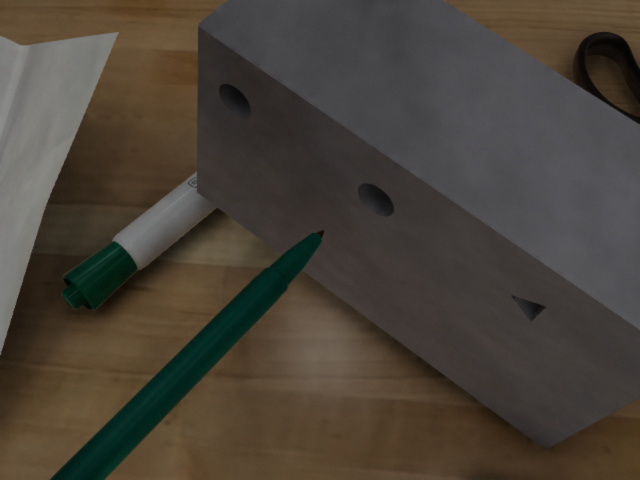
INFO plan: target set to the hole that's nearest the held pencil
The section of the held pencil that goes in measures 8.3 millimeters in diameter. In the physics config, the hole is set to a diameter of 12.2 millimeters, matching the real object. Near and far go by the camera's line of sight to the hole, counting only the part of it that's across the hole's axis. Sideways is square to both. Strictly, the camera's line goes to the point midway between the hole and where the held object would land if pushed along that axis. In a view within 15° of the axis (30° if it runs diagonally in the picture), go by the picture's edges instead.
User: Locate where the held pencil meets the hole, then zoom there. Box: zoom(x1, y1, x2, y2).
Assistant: zoom(240, 140, 430, 330)
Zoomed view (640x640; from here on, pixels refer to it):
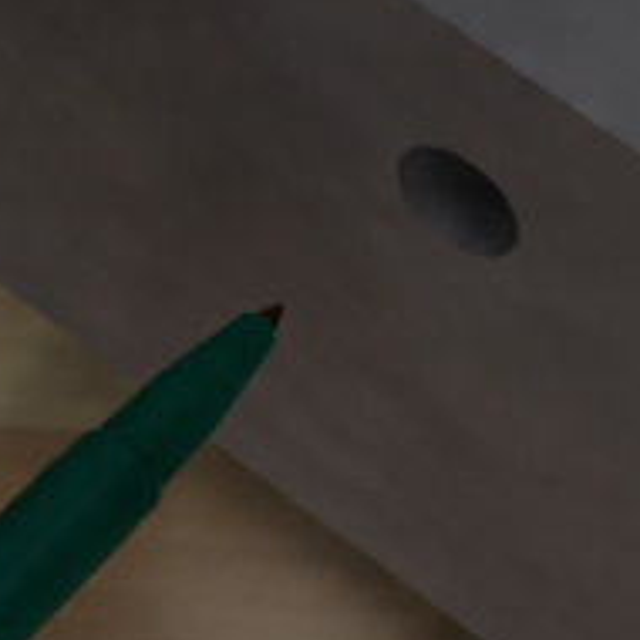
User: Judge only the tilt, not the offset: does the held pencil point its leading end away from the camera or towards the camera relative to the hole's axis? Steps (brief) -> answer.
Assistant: Leading end at [281, 305]
30 mm back along its center line: [49, 540]
If it were straight, that would be at [52, 566]
The difference has a component of 15.4 px towards the camera
At about 4.64 px/mm, that's 15.4 / 4.64 = 3.3 mm
Its rear end leans asin(3.3 / 30) = 6° that way, so its leading end points away from the camera
Final answer: away
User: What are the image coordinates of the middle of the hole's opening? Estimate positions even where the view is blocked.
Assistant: [457, 202]
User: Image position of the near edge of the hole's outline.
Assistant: [484, 172]
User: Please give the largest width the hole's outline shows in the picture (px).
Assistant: 145
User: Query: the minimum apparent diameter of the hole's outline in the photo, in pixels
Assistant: 78
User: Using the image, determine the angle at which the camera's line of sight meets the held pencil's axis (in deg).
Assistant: 56
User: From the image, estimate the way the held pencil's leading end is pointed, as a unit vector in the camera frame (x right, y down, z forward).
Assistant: [0.58, -0.59, 0.55]
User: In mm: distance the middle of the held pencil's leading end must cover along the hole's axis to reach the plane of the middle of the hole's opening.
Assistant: 17.4 mm
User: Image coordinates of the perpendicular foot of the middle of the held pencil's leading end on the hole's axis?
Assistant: [338, 341]
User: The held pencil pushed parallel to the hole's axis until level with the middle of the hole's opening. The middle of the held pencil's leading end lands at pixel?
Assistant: [401, 169]
